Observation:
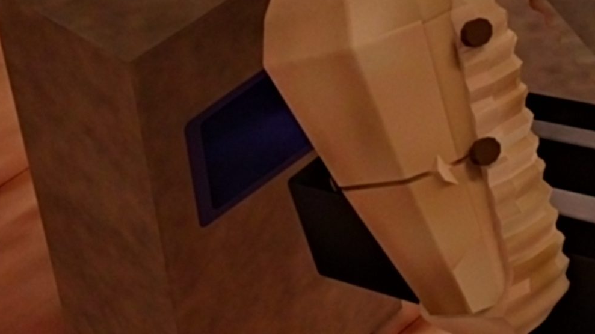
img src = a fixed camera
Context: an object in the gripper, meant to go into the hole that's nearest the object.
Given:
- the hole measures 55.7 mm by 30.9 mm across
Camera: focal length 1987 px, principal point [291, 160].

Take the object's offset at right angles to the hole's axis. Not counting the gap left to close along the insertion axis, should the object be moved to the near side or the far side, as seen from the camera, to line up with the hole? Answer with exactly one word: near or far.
near
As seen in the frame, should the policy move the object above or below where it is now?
Above
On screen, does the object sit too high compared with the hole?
No
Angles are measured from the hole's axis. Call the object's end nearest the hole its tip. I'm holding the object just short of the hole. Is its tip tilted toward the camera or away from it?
Away from the camera.
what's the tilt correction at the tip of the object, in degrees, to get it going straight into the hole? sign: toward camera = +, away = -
+11°
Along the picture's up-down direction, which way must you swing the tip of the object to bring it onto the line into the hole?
Upward
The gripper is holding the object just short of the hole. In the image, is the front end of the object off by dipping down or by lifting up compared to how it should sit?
down
